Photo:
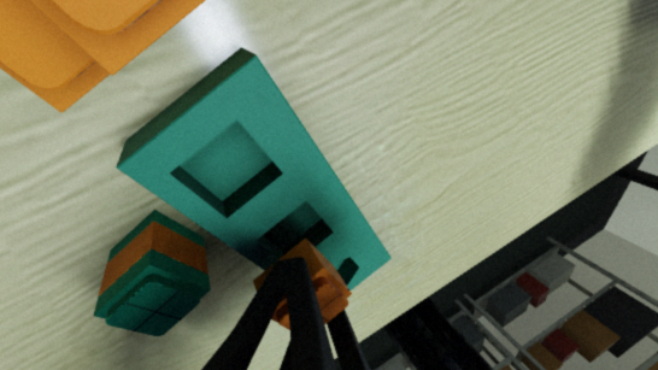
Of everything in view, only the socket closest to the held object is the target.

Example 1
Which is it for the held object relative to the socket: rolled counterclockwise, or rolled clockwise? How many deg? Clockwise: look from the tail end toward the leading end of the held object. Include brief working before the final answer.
Across its leading end, its midline runs from [271, 292] to [320, 252]
Matched to the socket, that would run from [271, 292] to [320, 252]
So it's rolled about 0°
Answer: 0 degrees
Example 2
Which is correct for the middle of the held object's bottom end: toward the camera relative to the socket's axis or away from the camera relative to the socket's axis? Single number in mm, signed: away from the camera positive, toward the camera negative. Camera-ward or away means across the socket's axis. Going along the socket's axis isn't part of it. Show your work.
Leading end at [296, 272], socket at [297, 236]
Gap along the axis ≈ 15.8 mm
Pushed straight in, it lands at [285, 251]
Its miss has a component of 7.5 px away from the camera
Scale that way ≈ 1.24 px/mm
Offset = 7.5 / 1.24 = 6.0 mm
Answer: 6.0
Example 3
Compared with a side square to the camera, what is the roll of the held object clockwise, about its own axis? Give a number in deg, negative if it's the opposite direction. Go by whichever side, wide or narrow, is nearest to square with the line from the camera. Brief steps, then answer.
Across its leading end, its midline runs from [271, 292] to [320, 252]
Square to the camera, that would run from [267, 288] to [323, 257]
So it's rolled about 16° counterclockwise
Answer: -16
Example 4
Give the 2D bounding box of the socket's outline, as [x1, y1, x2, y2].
[255, 200, 333, 267]
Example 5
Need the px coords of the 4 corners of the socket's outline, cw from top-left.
[255, 240], [306, 200], [333, 232], [289, 267]
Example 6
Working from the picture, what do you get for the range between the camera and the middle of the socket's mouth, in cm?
14.9 cm
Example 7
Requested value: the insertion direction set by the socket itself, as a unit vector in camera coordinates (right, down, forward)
[-0.38, -0.49, 0.78]
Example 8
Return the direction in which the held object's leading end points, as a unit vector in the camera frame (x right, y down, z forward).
[-0.40, -0.49, 0.78]
